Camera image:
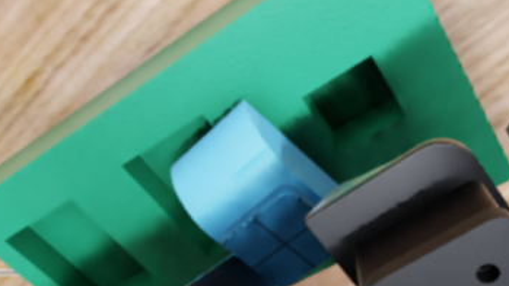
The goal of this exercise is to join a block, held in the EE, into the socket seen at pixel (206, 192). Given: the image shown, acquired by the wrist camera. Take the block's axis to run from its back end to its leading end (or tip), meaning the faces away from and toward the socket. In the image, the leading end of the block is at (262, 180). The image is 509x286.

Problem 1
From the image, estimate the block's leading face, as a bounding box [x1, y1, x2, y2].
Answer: [171, 99, 349, 248]
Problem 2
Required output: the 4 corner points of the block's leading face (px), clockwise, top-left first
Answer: (171, 166), (243, 99), (349, 194), (277, 248)
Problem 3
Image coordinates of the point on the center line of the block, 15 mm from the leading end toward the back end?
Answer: (264, 209)
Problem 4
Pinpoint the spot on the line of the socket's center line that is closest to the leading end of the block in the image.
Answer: (204, 212)
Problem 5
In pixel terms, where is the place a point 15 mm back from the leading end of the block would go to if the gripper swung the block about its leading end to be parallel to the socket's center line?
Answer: (263, 209)
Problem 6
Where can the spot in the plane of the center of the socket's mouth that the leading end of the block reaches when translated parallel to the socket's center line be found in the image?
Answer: (260, 161)
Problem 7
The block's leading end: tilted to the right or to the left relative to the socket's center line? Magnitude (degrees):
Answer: 1° left
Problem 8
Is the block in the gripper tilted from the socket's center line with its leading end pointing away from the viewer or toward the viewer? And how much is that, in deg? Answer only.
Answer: 0°
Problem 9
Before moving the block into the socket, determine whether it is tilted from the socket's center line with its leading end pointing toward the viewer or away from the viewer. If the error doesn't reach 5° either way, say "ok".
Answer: ok
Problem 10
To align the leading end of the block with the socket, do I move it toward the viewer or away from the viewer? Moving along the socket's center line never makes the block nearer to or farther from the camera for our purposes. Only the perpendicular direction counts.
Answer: Away
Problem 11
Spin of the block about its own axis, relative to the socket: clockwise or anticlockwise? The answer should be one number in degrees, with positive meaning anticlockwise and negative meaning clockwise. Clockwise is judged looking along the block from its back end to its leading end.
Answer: 11
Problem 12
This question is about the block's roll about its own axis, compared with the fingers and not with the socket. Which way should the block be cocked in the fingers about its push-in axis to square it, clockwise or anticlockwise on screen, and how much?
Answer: clockwise, 6°
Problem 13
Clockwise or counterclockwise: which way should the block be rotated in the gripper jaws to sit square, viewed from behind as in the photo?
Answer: Clockwise
